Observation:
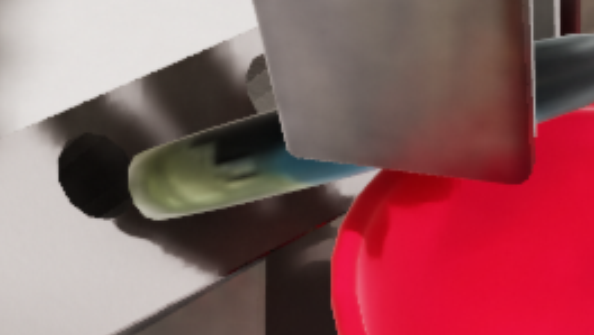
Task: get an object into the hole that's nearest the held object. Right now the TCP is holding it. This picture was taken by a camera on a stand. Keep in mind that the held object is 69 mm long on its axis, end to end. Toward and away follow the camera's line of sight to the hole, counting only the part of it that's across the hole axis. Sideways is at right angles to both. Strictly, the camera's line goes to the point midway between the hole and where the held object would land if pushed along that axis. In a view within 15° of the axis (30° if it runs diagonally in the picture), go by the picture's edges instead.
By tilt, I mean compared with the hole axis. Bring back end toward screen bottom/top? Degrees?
Toward screen top, 15°
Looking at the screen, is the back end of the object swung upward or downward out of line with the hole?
downward
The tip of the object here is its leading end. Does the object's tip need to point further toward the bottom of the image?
Yes
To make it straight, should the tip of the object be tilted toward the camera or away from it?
The tip should be tilted 10° away from the camera.
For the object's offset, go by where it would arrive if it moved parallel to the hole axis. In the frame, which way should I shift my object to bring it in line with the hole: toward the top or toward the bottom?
top
